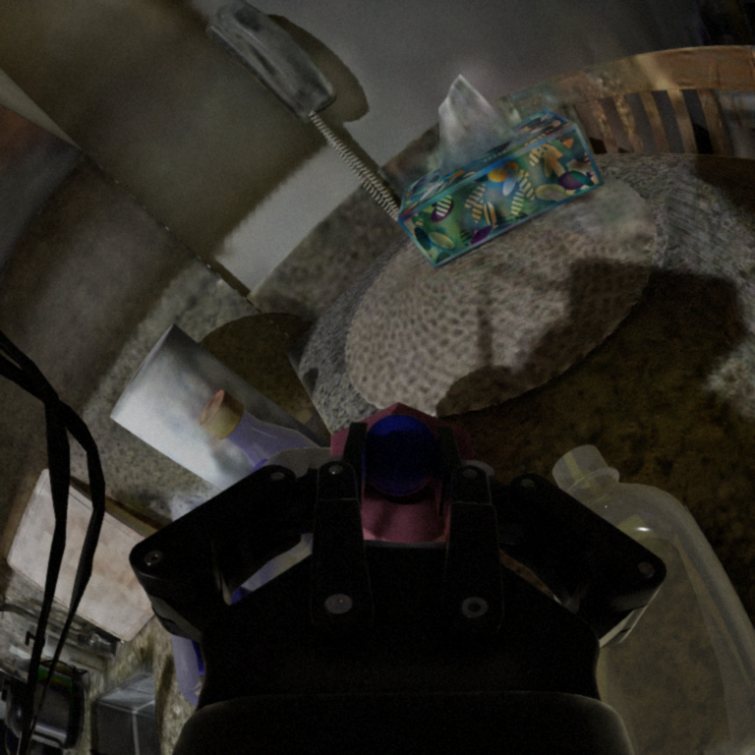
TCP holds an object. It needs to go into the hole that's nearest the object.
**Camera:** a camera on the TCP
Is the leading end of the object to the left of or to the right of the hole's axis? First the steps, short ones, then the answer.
Leading end at [398, 464], hole at [405, 469]
Gap along the axis ≈ 4.7 mm
Pushed straight in, it lands at [397, 469]
Its miss has a component of 8.0 px to the left
Scale that way ≈ 2.21 px/mm
Offset = 8.0 / 2.21 = 3.6 mm
Answer: Left
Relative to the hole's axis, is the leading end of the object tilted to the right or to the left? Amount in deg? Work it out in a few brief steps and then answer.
Leading end at [398, 464]
20 mm back along its center line: [400, 442]
If it were straight, that would be at [402, 440]
The difference has a component of 1.3 px to the left
At about 2.52 px/mm, that's 1.3 / 2.52 = 0.5 mm
Its back end leans asin(0.5 / 20) = 1° that way, so its leading end points to the right
Answer: Right, 1°
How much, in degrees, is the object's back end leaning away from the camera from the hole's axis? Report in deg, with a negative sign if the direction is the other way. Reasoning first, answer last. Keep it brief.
If it were straight, the object would be seen about 29° from end-on
It's seen about 26° from end-on
Its back end leans 29 - 26 = 3° nearer to the camera, so its leading end points further from the camera
Answer: -3
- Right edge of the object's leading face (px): [432, 470]
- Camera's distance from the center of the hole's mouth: 16.9 cm
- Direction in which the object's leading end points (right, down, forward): [0.00, 0.64, 0.77]
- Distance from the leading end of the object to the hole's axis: 3.7 mm
